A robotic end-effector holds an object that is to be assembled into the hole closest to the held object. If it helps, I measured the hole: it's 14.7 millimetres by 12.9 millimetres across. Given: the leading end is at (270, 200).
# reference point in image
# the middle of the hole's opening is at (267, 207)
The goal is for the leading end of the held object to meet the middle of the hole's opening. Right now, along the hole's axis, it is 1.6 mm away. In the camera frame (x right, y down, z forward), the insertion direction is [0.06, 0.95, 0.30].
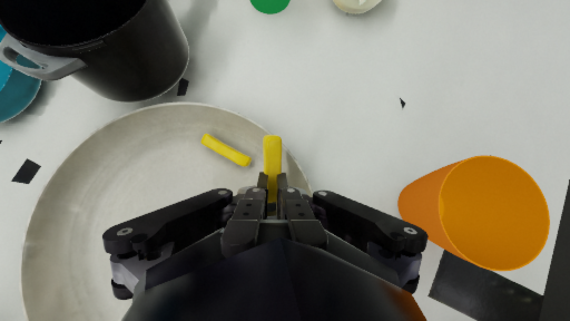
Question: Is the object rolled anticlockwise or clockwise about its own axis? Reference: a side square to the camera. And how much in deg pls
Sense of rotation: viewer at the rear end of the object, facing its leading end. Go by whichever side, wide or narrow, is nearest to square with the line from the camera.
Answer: Unclear from this view: probably between 2° clockwise and 28° anticlockwise. I'd look again from closer, or from another side.
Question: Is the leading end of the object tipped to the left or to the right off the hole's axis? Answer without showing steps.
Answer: Left
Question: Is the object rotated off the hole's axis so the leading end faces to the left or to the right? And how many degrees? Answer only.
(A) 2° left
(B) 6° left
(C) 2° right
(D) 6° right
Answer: B
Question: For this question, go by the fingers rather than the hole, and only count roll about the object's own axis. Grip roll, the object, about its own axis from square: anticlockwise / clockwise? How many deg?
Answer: Can't tell exactly from this view: probably between 1° anticlockwise and 31° anticlockwise. A closer look or another angle would help.
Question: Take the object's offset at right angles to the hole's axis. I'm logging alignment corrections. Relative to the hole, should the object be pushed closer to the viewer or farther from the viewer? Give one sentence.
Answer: It should be pushed closer to the viewer.
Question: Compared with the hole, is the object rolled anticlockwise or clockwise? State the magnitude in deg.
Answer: Unclear from this view: probably between 4° anticlockwise and 34° anticlockwise. A closer look or another angle would help.
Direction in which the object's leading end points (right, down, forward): [-0.05, 0.96, 0.28]
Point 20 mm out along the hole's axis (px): (264, 184)
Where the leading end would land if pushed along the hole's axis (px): (270, 202)
